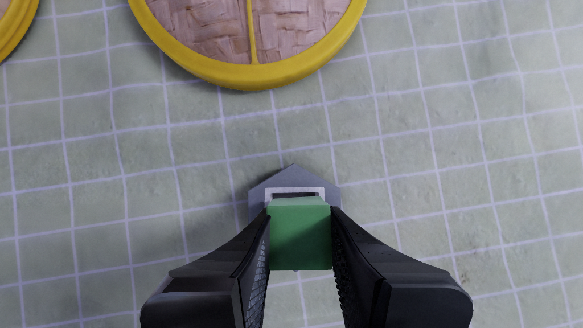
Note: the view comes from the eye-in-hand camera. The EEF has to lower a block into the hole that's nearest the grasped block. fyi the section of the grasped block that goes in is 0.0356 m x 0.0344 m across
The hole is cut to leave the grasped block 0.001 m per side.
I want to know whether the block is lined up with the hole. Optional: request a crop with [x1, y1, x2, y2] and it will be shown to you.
[260, 150, 360, 250]
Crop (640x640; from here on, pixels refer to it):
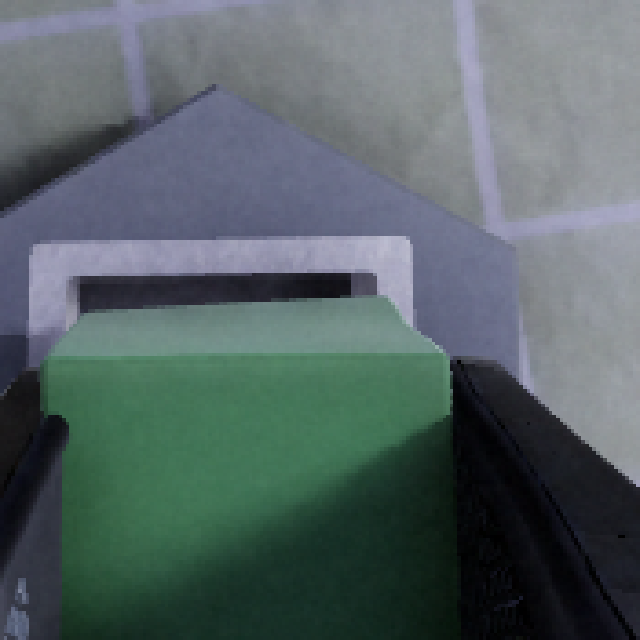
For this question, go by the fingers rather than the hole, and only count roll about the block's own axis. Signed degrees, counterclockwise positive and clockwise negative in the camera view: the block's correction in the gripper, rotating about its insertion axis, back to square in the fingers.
-2°
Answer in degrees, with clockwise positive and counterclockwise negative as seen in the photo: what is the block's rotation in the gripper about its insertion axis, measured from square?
-2°
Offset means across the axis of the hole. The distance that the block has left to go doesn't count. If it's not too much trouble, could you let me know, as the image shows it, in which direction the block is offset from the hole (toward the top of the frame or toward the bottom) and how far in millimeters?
Toward the bottom of the frame, 1.4 mm
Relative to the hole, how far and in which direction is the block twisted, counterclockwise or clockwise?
It's twisted 2° counterclockwise.
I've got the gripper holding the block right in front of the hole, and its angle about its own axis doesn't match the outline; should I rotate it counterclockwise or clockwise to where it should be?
Rotate it 2° clockwise.
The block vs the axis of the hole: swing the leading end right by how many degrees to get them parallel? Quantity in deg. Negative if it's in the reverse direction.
-2
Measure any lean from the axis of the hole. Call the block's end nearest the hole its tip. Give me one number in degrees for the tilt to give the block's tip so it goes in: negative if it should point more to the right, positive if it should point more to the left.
+2°
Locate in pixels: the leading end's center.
x=241, y=455
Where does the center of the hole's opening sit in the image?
x=223, y=429
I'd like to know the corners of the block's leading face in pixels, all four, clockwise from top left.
x=77, y=308, x=392, y=293, x=409, y=602, x=91, y=617
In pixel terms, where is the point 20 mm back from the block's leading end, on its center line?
x=246, y=508
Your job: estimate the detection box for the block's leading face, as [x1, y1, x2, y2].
[77, 293, 409, 617]
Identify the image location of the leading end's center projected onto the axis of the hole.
x=226, y=442
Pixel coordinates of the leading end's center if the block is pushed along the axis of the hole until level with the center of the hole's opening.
x=238, y=441
